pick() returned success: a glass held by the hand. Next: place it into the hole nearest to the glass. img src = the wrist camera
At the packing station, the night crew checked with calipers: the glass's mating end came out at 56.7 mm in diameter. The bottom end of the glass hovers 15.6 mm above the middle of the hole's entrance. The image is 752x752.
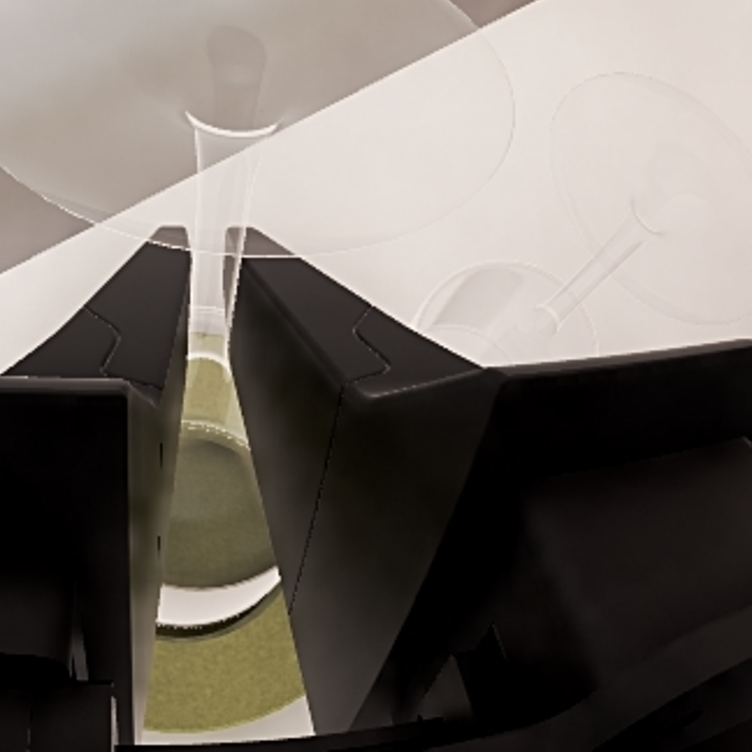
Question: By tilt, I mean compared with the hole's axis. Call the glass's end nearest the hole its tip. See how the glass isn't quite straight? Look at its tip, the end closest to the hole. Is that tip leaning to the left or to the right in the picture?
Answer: Left
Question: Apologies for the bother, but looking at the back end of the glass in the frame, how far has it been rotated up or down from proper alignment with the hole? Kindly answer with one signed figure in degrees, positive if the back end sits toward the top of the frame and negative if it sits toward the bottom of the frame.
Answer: +13°
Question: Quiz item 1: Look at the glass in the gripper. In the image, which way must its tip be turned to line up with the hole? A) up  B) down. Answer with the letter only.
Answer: A
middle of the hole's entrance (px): (182, 526)
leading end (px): (183, 521)
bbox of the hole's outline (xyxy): [63, 414, 301, 642]
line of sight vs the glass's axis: 20°
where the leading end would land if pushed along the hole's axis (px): (182, 528)
